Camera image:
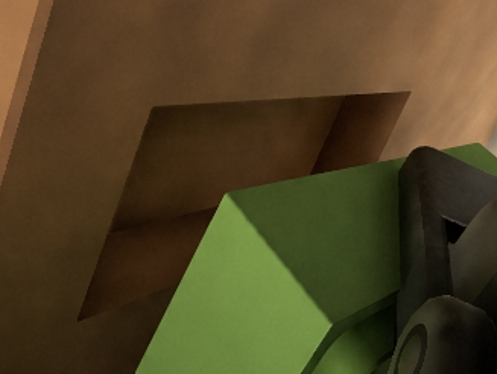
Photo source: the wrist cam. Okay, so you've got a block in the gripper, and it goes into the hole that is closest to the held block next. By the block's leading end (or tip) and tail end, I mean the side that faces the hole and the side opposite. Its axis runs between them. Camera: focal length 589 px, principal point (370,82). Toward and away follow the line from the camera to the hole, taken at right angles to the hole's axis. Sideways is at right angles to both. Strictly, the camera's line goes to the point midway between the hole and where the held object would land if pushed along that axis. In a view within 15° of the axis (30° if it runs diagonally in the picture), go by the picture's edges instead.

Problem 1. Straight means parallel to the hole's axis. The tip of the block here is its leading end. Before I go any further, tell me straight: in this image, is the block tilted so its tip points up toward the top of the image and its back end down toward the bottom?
Yes
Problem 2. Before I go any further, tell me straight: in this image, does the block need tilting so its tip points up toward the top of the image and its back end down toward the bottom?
No
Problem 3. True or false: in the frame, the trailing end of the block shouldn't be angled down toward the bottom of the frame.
True
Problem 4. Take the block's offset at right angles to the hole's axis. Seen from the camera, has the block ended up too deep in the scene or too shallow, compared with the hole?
Too deep
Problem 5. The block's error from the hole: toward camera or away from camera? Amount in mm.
Away from camera, 2.4 mm.
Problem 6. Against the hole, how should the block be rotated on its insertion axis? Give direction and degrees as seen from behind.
Clockwise 2°
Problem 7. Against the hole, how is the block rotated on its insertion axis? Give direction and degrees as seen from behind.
Anticlockwise 2°
